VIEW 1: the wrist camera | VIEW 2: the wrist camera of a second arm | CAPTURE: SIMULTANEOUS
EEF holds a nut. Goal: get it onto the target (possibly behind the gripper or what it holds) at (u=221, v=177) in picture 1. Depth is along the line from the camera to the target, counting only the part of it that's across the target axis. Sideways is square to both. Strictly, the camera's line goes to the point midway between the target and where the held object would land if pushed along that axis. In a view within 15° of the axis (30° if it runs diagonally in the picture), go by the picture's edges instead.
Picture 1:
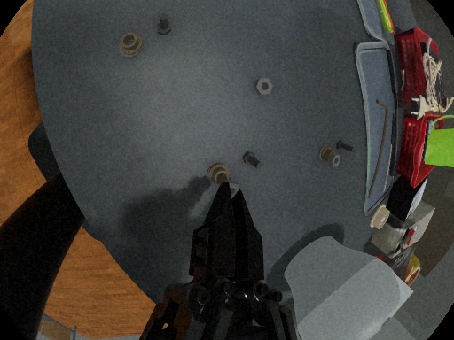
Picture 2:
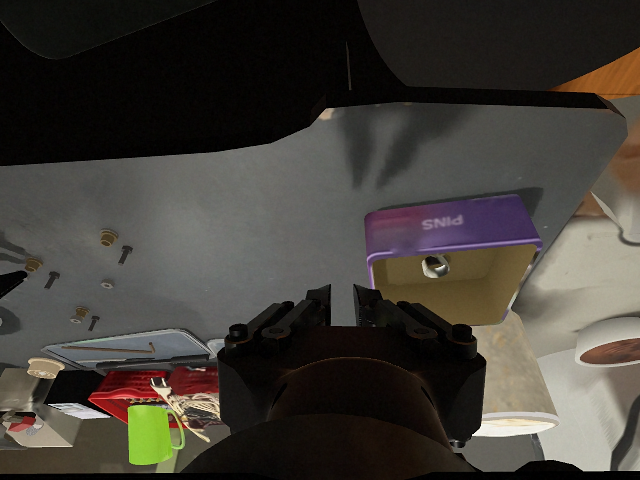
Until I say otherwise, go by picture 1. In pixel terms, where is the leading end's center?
(228, 187)

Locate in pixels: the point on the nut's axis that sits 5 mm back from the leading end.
(231, 191)

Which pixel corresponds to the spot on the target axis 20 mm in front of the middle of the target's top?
(230, 191)

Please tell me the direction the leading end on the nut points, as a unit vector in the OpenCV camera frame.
[-0.31, -0.41, 0.86]

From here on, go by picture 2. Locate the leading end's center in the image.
(23, 273)

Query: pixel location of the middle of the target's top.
(30, 269)

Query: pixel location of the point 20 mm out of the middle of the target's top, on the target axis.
(19, 286)

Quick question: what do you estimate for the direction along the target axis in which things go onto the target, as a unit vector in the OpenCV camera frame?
[0.02, -0.77, 0.63]

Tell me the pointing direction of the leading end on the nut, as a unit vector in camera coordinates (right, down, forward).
[0.09, -0.78, 0.61]

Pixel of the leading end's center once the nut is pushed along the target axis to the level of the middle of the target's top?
(25, 271)

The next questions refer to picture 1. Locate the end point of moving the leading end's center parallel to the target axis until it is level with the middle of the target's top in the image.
(227, 185)

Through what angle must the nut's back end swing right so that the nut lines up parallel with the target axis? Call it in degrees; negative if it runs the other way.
-2

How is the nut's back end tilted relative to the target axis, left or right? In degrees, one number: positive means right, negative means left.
2

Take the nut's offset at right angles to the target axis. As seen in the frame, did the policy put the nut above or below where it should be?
Below

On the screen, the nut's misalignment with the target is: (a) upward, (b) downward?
(b) downward

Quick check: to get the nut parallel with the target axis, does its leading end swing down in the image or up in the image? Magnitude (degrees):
down, 4°

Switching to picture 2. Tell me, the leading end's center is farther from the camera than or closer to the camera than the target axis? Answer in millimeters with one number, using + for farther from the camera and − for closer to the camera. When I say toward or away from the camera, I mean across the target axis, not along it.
7.2

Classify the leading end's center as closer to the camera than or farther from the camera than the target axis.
farther
